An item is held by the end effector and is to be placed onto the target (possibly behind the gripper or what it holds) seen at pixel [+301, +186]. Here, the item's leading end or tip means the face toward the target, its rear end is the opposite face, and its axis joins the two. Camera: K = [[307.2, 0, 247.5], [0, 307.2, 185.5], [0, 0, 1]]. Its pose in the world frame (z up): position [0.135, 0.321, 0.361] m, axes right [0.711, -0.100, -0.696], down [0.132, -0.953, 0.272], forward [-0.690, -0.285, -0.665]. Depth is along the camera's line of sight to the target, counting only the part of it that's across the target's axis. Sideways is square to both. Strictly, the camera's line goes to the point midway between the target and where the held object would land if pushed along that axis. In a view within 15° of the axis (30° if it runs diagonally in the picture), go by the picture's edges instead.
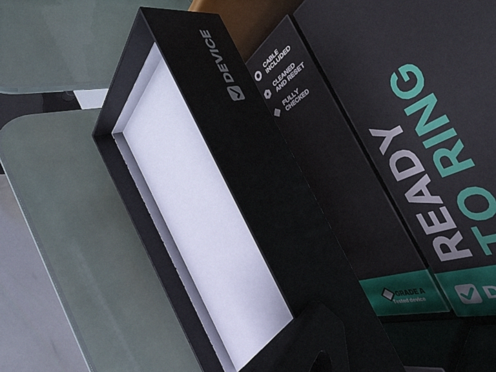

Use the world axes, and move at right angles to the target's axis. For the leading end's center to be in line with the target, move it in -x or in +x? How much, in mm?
-x, 13.8 mm
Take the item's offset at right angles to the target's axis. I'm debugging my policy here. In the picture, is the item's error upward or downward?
Downward
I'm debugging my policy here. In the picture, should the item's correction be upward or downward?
Upward
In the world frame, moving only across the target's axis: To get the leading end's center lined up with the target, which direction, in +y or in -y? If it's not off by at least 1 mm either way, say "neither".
+y
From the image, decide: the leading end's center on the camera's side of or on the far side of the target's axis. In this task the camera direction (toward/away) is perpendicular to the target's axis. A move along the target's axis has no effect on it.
Camera's side
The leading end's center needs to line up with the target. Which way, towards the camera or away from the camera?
Away
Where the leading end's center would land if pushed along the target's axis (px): [318, 197]
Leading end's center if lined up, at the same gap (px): [234, 218]
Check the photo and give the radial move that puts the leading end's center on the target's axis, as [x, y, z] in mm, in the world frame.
[-13.8, 5.9, 0.0]
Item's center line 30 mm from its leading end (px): [209, 259]
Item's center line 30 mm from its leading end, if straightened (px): [209, 257]
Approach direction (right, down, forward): [0.70, -0.27, 0.66]
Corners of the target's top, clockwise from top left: [286, 11], [451, 312], [312, 320], [206, 107]
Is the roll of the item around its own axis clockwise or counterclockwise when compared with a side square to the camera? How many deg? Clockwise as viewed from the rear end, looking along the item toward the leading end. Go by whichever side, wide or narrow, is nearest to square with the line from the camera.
Clockwise, 5°
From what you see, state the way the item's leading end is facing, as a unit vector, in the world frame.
[0.00, 0.03, -1.00]
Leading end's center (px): [252, 234]
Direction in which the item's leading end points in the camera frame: [0.70, -0.30, 0.65]
